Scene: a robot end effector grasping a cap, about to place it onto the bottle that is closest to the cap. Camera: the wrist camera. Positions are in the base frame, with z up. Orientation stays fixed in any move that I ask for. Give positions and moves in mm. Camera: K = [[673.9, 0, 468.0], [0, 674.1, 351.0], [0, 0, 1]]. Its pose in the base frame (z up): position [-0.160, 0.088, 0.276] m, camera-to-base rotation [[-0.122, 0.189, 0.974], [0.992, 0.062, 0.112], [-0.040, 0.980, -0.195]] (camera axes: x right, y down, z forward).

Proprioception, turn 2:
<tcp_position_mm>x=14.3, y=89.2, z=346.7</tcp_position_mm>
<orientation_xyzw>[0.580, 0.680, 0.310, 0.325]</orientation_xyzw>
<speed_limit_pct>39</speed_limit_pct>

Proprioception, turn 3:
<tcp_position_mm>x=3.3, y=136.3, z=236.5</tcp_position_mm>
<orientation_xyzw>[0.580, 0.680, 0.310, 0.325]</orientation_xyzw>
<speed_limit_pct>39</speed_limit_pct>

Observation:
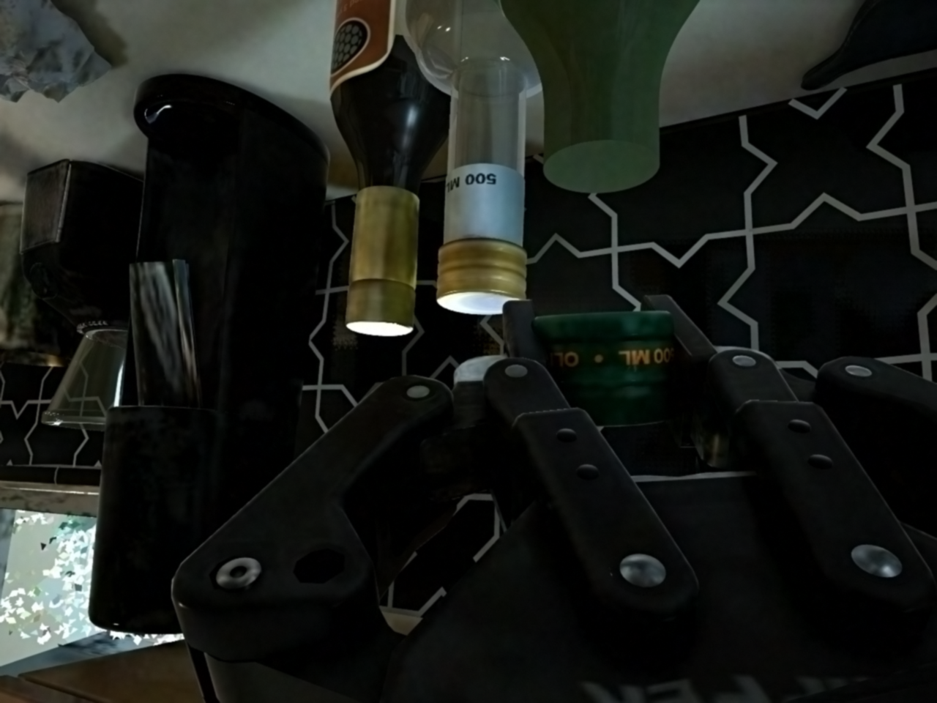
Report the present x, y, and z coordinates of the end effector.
x=3.3, y=136.3, z=236.5
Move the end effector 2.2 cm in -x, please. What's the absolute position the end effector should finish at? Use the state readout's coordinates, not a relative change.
x=-18.7, y=136.3, z=236.5
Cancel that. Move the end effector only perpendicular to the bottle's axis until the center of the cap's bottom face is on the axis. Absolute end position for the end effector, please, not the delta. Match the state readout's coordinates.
x=-4.0, y=133.8, z=236.5
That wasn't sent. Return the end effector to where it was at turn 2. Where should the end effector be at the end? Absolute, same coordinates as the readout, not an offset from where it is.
x=14.3, y=89.2, z=346.7
